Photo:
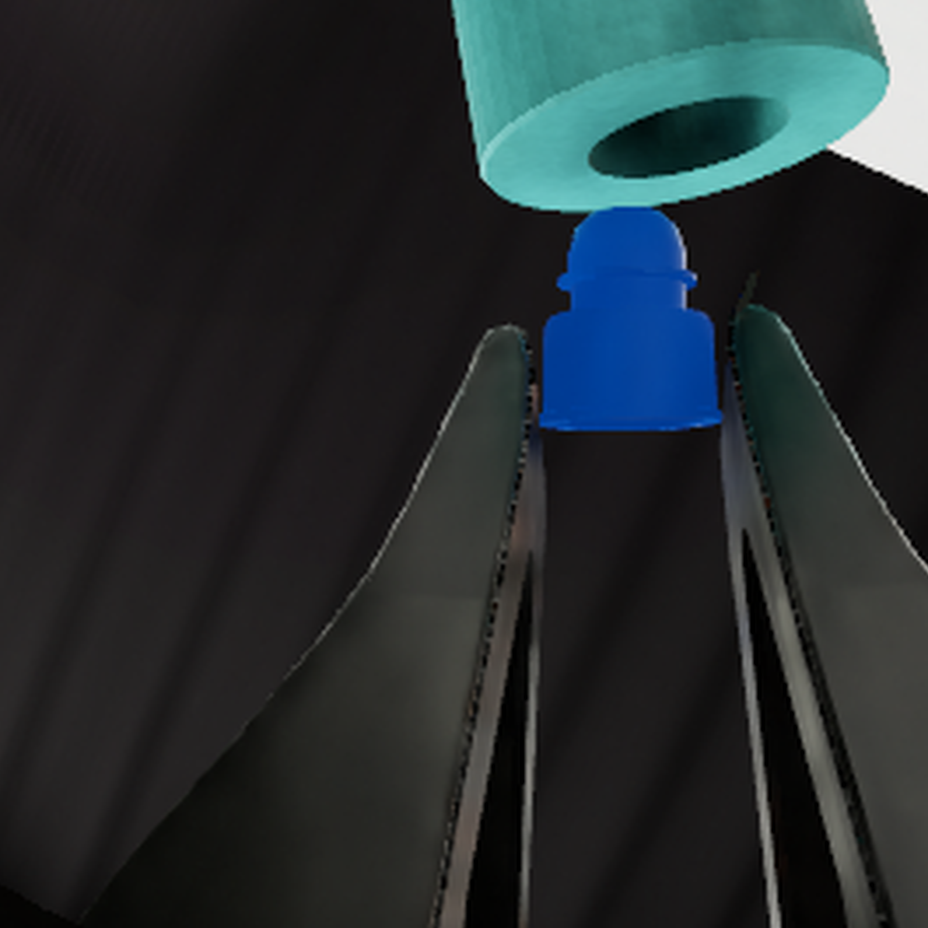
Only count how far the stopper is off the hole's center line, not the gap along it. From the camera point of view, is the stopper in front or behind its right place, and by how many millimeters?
Behind, 1.9 mm
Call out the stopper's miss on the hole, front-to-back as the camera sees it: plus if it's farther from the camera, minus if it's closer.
+1.9 mm
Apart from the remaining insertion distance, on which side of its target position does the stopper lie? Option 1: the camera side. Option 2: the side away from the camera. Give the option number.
2
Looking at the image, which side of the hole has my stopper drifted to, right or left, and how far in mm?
Left, 7.5 mm
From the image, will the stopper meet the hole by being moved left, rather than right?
No
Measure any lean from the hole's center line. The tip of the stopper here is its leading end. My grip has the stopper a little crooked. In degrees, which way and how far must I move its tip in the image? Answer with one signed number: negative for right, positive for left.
11°
